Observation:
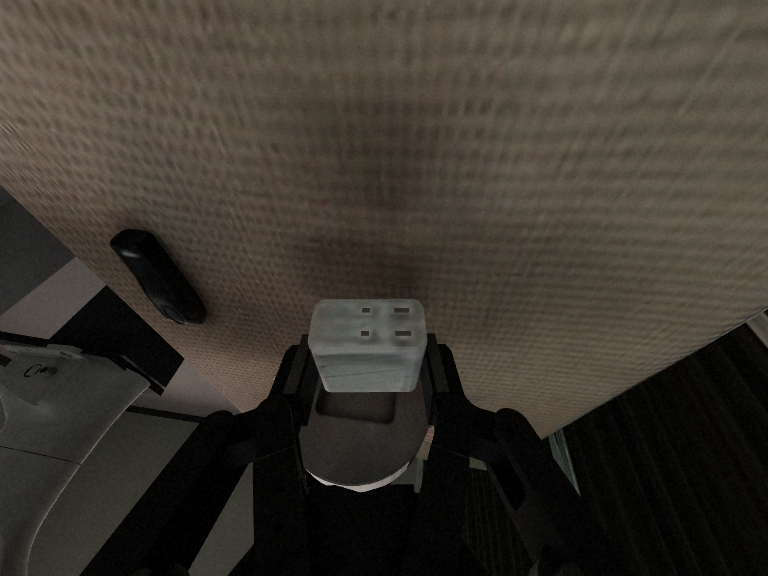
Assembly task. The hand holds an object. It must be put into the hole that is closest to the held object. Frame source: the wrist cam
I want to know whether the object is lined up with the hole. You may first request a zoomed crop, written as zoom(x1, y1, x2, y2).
zoom(240, 280, 460, 500)
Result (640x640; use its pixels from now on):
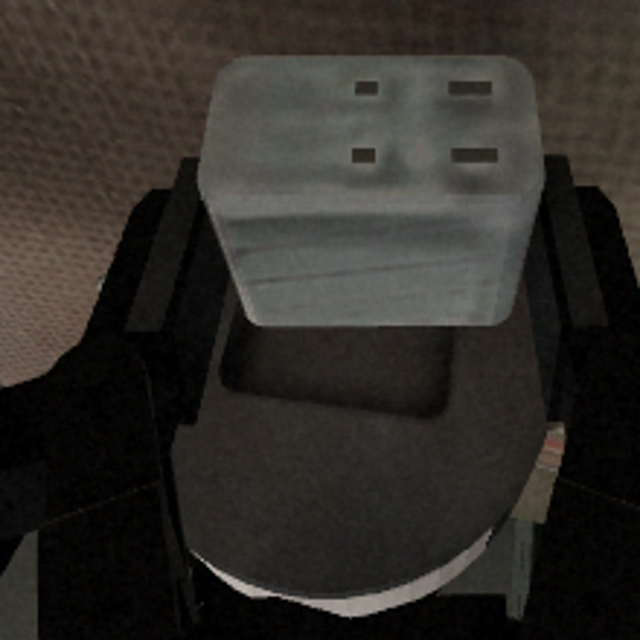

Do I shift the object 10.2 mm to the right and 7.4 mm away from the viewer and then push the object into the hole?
No. That move goes the wrong way. Twist the object 8 deg clockwise, as seen from its rear end. Shift the object 10.2 mm to the left and 7.4 mm away from the viewer. Then slide it straight in.

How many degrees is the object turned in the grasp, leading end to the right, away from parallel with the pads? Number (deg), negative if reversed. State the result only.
0
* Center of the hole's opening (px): (341, 337)
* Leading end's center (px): (380, 260)
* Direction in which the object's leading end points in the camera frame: [-0.01, 0.65, 0.76]
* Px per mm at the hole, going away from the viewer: 3.9
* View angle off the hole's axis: 21 deg
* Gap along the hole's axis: 57.3 mm
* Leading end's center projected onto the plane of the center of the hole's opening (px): (384, 361)
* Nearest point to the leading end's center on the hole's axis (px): (326, 232)
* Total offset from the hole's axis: 12.7 mm
